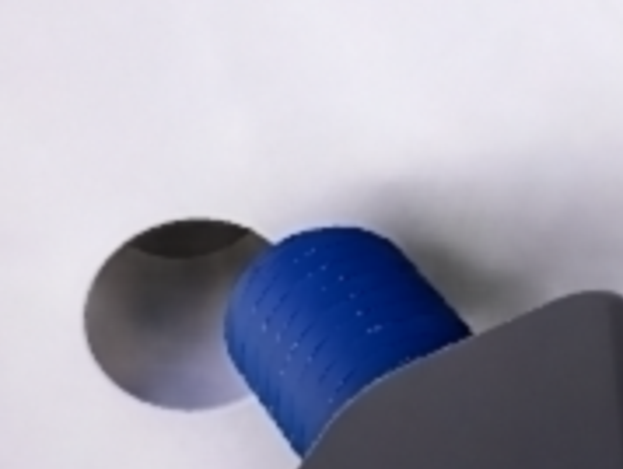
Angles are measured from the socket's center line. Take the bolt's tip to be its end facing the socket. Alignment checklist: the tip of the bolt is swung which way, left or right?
left

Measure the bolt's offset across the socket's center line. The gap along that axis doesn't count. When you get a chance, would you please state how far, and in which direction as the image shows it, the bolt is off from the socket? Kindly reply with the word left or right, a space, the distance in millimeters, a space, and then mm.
right 4.9 mm

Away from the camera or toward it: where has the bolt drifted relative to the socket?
Toward it

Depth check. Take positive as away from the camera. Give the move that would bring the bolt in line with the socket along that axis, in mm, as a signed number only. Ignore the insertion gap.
+1.7
